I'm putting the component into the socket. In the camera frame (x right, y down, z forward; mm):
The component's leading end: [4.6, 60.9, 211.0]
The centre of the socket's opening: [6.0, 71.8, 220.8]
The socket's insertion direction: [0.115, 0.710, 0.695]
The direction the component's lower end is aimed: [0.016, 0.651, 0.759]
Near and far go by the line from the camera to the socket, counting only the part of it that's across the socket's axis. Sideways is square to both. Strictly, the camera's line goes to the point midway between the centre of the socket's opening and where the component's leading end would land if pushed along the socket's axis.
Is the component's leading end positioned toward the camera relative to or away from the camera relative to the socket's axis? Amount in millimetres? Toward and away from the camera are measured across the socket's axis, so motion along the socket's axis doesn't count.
away, 0.6 mm
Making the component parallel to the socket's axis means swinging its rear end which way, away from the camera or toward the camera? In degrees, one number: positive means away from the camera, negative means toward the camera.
5.9
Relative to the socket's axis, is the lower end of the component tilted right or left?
left
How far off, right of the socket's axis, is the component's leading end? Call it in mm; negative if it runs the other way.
0.4
